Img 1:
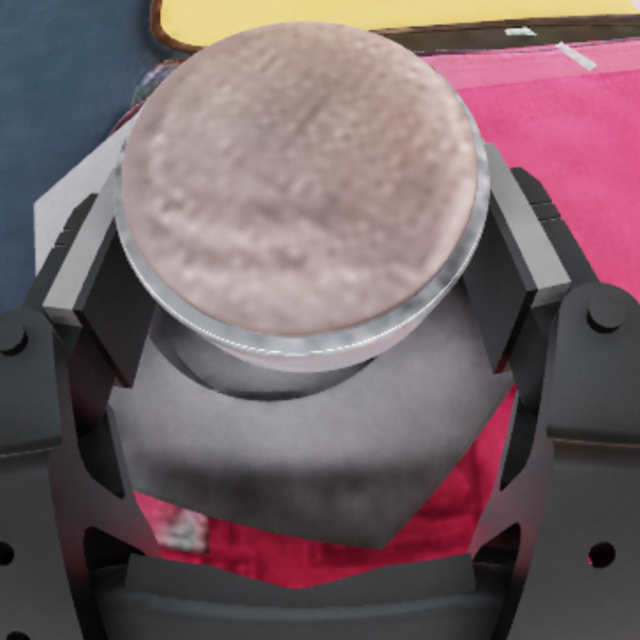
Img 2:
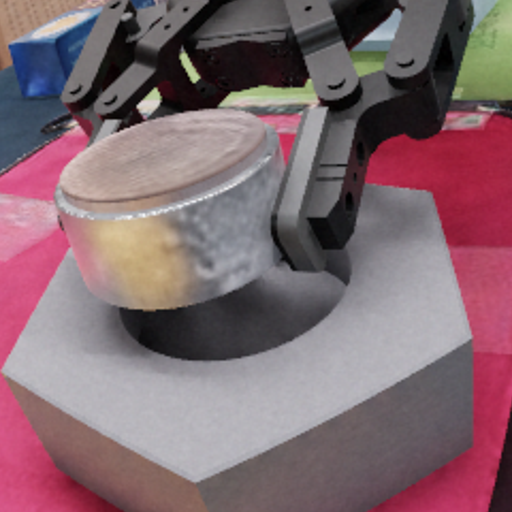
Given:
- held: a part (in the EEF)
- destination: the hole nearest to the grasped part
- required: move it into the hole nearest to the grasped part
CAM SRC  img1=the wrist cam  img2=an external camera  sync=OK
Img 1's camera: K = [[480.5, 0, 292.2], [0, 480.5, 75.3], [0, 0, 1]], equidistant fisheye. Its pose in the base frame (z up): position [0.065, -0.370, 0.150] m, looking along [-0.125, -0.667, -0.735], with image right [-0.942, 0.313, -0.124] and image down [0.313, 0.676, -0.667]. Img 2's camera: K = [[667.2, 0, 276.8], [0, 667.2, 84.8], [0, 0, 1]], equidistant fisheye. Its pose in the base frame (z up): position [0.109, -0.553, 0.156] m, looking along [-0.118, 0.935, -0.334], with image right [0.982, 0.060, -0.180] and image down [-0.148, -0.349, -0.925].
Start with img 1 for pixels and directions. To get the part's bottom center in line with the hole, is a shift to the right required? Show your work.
Bottom at x=305, y=222, hole at x=268, y=254
Gap along the axis ≈ 11.7 mm
Pushed straight in, it lands at x=311, y=244
Its miss has a component of 43.4 px to the right
Scale that way ≈ 4.68 px/mm
Offset = 43.4 / 4.68 = 9.3 mm
Answer: No
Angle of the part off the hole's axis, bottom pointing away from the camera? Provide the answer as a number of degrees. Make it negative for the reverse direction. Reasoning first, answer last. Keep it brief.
Bottom at x=305, y=222
20 mm back along its center line: x=299, y=173
If it were straight, that would be at x=292, y=169
The difference has a component of 5.7 px nearer to the camera
At about 5.4 px/mm, that's 5.7 / 5.4 = 1.1 mm
Its back end leans asin(1.1 / 20) = 3° that way, so its bottom points further from the camera
Answer: 3
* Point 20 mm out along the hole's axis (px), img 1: x=250, y=215
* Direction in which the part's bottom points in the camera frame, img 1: [0.07, 0.64, 0.76]
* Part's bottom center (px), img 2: x=189, y=245
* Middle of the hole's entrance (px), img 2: x=233, y=279
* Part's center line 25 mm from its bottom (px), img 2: x=163, y=159
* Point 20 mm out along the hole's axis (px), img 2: x=216, y=216
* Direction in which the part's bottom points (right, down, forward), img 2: [0.21, 0.94, 0.28]
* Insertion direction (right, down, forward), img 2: [0.18, 0.93, 0.33]
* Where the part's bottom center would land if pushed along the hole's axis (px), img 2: x=200, y=280
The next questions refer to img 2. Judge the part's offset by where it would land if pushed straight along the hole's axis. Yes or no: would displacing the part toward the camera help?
Yes
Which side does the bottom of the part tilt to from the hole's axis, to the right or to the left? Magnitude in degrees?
Right, 1 degree
